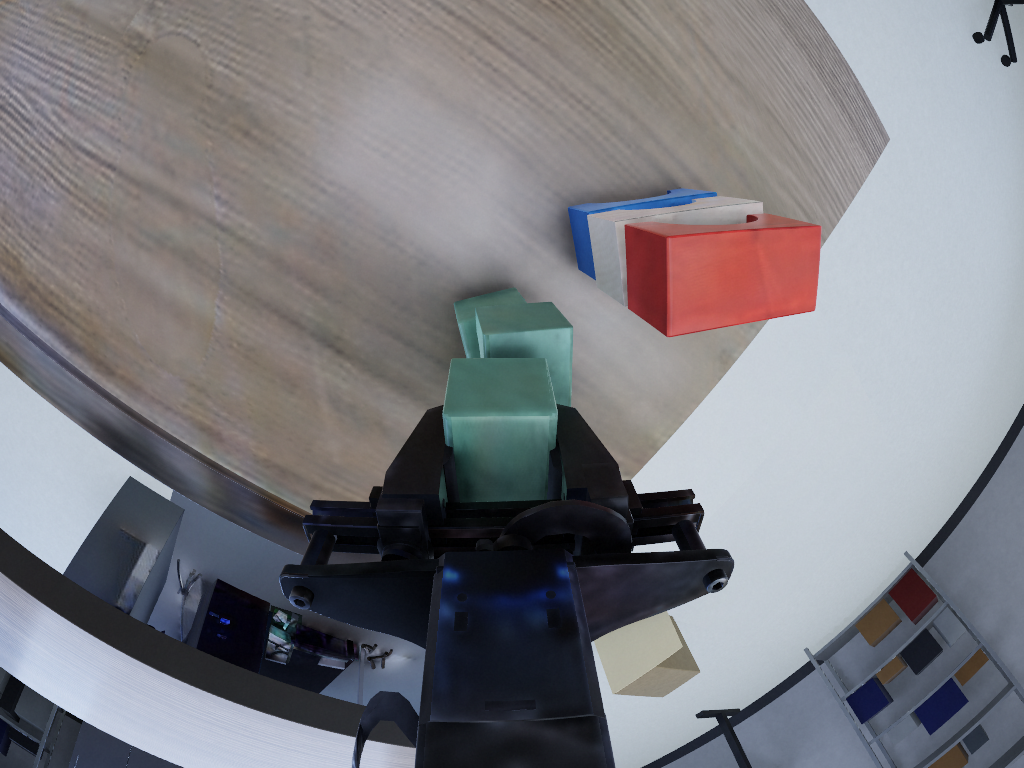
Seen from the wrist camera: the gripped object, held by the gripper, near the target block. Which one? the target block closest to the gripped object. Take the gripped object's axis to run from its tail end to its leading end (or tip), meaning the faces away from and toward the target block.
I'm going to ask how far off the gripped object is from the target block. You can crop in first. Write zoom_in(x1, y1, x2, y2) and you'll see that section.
zoom_in(340, 290, 640, 590)
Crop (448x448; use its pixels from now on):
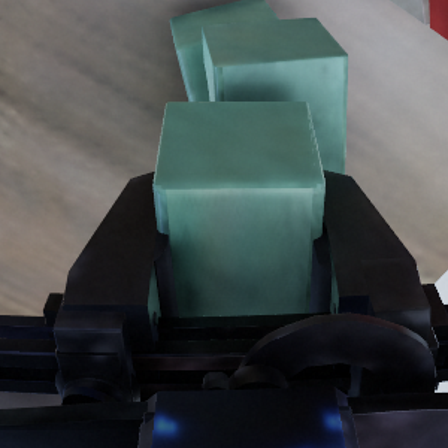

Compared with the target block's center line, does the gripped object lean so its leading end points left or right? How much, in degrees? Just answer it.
Right, 7°

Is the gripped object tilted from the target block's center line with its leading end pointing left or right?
Right

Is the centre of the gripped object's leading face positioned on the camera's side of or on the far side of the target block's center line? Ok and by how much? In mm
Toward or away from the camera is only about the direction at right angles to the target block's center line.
Far side, 1.3 mm

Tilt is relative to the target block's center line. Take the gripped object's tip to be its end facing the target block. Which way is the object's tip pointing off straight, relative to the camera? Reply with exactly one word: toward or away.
toward

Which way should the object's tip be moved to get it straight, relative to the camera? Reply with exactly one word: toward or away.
away

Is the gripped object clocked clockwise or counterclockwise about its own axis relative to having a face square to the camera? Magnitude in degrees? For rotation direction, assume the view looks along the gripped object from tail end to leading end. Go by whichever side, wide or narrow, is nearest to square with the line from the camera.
Clockwise, 2°

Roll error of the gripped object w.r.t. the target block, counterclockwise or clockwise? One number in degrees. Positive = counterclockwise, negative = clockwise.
-1
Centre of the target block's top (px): (284, 182)
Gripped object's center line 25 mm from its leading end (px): (243, 297)
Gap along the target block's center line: 6.7 mm
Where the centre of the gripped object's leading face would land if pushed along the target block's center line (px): (234, 203)
